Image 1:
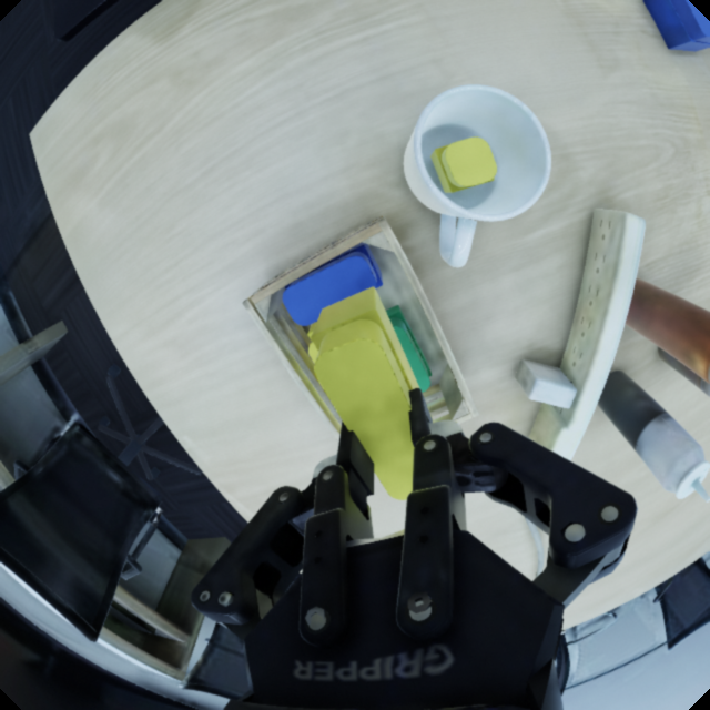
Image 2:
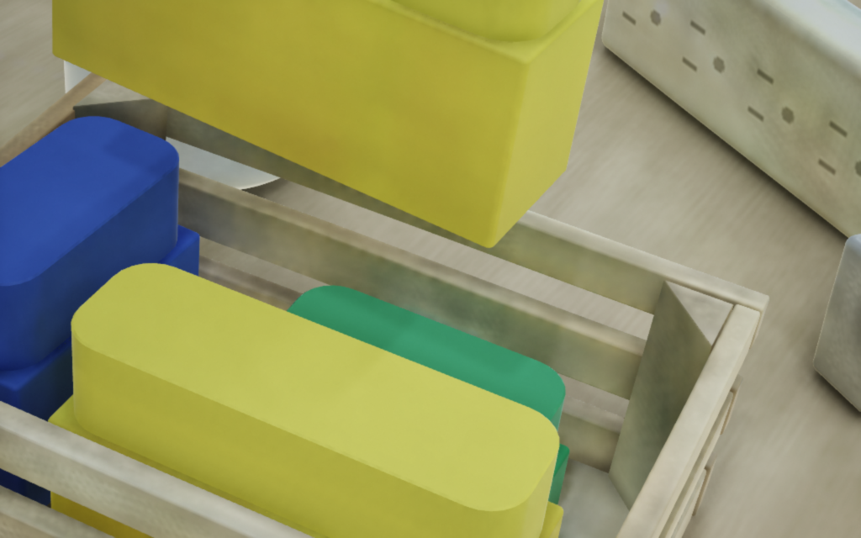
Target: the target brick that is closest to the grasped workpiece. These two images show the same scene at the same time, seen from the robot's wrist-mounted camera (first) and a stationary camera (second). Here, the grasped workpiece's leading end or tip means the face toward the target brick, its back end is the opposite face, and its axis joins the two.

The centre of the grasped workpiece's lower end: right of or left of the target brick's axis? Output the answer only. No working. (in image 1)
left
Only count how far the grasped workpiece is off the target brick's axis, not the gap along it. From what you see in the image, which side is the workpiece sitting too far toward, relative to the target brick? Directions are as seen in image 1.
The left
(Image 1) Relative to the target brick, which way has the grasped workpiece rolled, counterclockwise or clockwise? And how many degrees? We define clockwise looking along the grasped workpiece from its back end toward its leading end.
clockwise, 4°
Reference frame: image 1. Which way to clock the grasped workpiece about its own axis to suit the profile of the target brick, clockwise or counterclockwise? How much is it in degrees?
counterclockwise, 4°
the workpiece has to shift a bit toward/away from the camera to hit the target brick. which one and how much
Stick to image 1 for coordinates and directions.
away, 24.2 mm
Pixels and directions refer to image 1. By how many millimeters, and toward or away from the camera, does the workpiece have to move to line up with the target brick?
24.2 mm away from the camera.
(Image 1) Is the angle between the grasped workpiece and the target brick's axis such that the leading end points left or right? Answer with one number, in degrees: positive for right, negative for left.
-1
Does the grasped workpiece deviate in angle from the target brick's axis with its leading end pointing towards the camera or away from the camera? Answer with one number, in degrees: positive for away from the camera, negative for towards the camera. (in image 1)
-1
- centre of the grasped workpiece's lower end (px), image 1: x=382, y=369
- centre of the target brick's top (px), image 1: x=401, y=364
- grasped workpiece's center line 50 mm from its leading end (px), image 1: x=386, y=423
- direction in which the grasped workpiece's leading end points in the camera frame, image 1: [0.04, -0.44, 0.90]
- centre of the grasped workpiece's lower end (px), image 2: x=306, y=111
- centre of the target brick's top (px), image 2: x=416, y=361
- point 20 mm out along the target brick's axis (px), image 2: x=426, y=284
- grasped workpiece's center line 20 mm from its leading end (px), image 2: x=315, y=17
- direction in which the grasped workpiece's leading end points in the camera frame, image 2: [-0.13, 0.78, 0.61]
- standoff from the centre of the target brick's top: 51.6 mm
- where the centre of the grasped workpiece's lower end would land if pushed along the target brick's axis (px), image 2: x=291, y=322
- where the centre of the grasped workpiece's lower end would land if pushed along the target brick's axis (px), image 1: x=381, y=336
